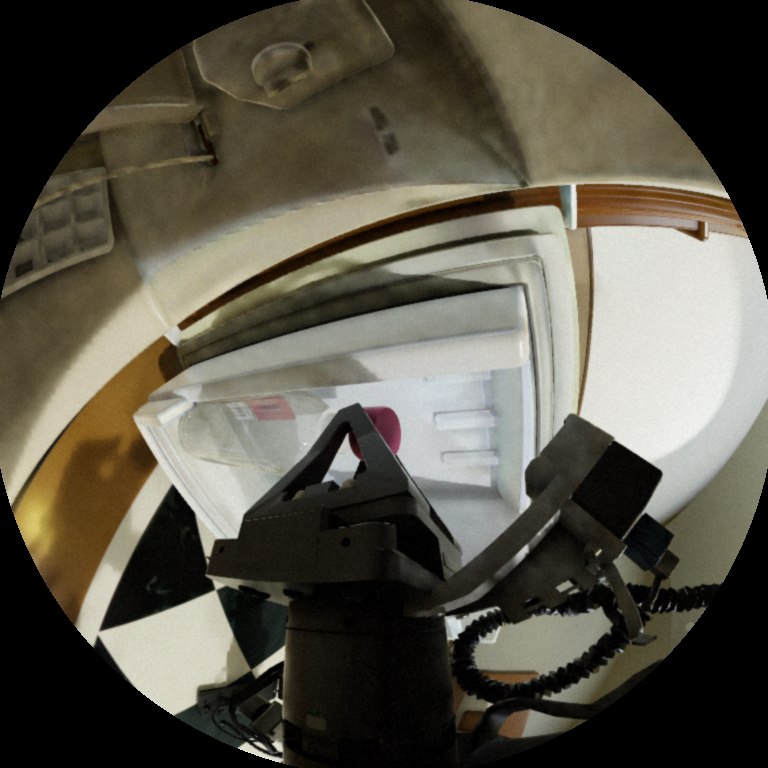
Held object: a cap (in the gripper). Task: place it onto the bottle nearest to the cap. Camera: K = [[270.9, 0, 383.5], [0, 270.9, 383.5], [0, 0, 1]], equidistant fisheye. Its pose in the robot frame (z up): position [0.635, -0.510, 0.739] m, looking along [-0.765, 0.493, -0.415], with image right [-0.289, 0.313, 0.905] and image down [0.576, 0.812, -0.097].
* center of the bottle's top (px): (344, 433)
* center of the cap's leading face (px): (364, 434)
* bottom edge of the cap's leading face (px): (365, 460)
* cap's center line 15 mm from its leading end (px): (387, 433)
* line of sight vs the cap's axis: 54°
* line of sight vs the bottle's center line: 57°
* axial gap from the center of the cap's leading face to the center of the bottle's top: 15.3 mm
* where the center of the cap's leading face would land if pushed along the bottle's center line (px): (342, 434)
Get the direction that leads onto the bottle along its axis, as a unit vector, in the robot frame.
[0.00, 0.00, -1.00]
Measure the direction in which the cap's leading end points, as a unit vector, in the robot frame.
[-0.08, 0.08, -0.99]
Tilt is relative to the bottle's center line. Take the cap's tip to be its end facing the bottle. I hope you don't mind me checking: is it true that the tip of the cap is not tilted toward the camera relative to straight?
Yes
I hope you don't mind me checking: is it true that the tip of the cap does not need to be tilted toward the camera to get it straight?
No
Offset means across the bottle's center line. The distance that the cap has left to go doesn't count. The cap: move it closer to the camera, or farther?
Farther
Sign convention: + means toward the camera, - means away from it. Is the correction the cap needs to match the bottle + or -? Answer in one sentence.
The correction is -.
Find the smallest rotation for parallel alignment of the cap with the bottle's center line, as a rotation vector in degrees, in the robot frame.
[-4, -4, 0]
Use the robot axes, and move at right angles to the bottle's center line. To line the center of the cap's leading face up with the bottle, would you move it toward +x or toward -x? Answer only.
-x
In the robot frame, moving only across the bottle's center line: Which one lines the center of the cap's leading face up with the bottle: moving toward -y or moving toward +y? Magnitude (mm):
+y, 1.1 mm
